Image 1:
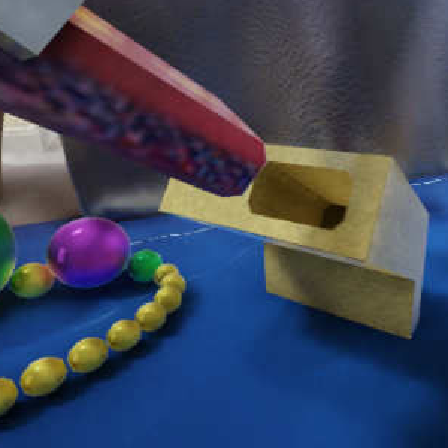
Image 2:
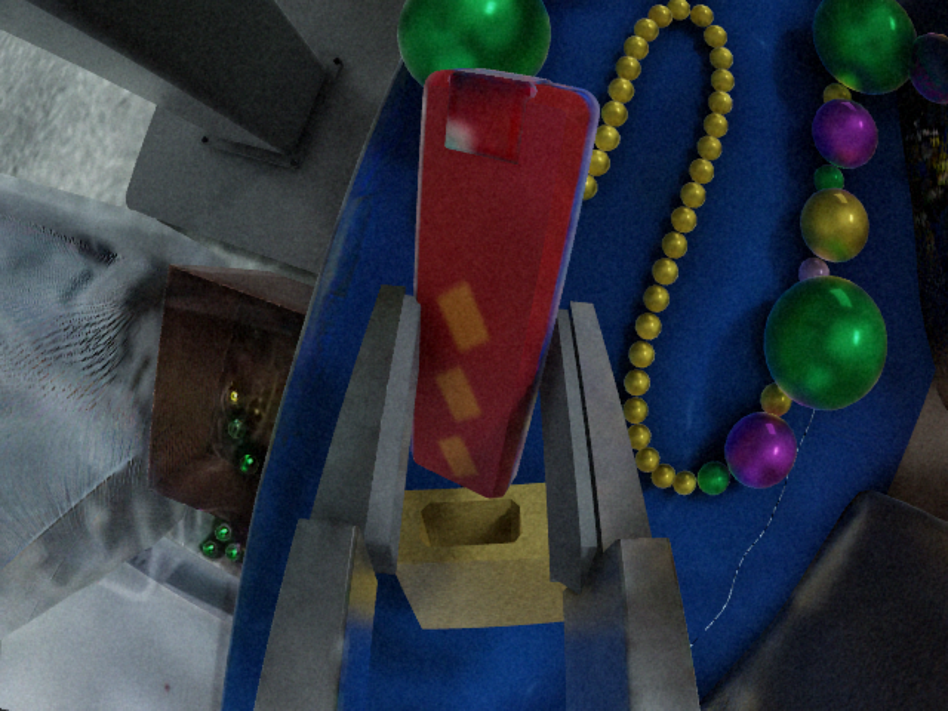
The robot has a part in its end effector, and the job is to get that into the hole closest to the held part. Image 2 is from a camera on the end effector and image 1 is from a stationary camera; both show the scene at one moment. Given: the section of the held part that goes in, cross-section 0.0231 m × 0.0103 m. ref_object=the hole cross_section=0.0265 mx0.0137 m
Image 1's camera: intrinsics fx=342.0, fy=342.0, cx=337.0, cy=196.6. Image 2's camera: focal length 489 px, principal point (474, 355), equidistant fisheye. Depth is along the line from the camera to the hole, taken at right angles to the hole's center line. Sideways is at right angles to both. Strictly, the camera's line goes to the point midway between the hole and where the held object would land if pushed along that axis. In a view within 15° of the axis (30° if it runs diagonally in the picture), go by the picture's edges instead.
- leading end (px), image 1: (231, 148)
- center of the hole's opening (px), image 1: (297, 192)
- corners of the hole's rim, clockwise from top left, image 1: (260, 159), (356, 171), (340, 232), (244, 211)
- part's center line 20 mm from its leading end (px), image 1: (107, 81)
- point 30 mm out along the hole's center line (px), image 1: (202, 135)
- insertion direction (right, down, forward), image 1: [0.39, 0.28, 0.88]
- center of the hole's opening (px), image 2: (470, 522)
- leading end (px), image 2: (462, 470)
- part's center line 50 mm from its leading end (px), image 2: (488, 272)
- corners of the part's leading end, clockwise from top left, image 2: (430, 436), (515, 476), (497, 506), (408, 463)
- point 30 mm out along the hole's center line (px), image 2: (460, 450)
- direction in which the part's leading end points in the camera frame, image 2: [-0.10, 0.77, 0.63]
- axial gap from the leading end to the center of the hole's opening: 23.7 mm
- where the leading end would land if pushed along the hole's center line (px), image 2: (469, 524)
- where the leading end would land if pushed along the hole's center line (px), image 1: (298, 190)
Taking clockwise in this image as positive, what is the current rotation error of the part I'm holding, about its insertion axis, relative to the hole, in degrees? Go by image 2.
+29°
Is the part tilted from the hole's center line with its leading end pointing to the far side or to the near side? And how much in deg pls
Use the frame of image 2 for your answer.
far side, 1°
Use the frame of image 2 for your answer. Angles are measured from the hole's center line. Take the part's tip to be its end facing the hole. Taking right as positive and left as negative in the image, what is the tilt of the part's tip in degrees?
-9°
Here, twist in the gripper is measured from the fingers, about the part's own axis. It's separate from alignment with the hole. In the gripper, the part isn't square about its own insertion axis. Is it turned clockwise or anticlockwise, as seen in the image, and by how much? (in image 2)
clockwise, 27°
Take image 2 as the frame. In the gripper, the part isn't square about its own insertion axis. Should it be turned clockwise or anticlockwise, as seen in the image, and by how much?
anticlockwise, 27°
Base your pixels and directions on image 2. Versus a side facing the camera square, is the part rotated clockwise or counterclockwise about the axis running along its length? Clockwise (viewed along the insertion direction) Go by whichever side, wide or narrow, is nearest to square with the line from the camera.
clockwise
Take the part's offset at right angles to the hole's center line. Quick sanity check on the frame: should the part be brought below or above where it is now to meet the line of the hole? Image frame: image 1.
Below
